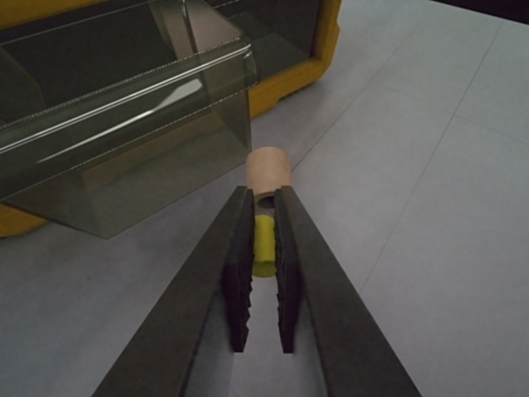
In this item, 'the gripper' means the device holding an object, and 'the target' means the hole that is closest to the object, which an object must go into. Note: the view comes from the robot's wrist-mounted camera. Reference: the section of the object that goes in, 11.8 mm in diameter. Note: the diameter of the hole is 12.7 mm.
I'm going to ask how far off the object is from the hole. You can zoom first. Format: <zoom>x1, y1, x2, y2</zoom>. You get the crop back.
<zoom>180, 180, 310, 310</zoom>
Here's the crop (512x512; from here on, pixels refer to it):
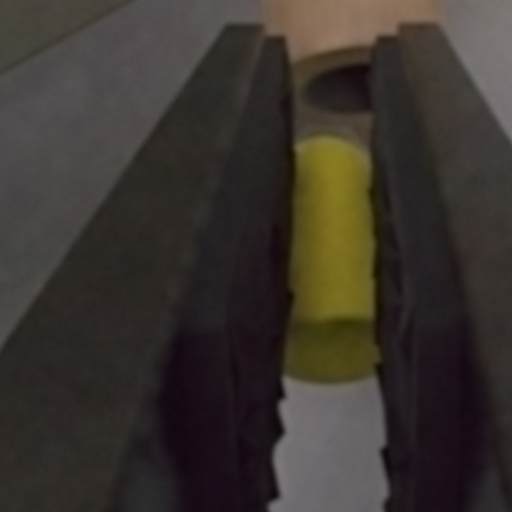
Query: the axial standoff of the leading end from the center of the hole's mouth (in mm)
6.5 mm
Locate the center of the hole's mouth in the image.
(360, 90)
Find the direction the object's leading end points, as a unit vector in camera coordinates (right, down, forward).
[-0.07, -0.68, 0.73]
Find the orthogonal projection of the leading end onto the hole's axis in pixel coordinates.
(365, 142)
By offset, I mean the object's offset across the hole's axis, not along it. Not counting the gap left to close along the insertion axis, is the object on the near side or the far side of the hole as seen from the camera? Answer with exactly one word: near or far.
far
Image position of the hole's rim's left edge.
(303, 94)
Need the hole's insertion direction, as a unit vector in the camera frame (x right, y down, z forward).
[-0.07, -0.89, 0.46]
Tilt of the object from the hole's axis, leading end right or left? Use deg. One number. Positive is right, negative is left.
-1
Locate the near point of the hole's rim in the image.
(359, 63)
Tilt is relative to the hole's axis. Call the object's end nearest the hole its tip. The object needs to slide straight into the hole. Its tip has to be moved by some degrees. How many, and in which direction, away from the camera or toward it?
19 degrees, toward the camera.
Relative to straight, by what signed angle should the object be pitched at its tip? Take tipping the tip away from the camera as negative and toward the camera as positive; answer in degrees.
+19°
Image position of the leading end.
(321, 150)
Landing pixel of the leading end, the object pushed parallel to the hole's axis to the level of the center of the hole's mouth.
(317, 97)
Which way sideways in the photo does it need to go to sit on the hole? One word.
right
